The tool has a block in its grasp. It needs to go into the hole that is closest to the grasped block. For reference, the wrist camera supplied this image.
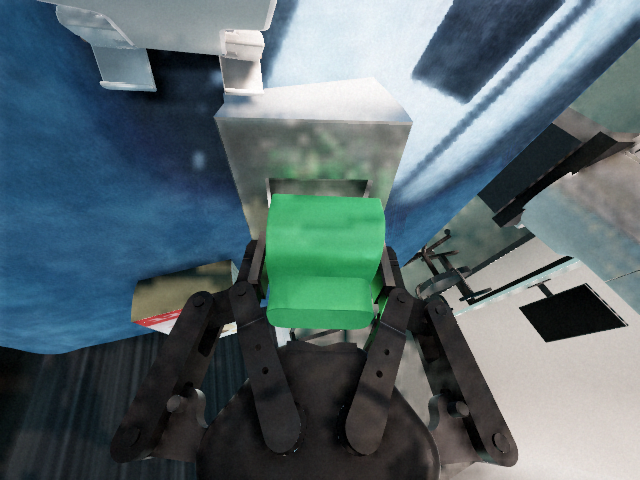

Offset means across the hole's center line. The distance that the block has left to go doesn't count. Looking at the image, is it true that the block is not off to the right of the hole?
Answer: No

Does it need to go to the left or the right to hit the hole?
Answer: left

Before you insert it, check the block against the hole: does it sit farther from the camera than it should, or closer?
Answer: Farther

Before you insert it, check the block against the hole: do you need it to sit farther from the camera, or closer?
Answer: Closer
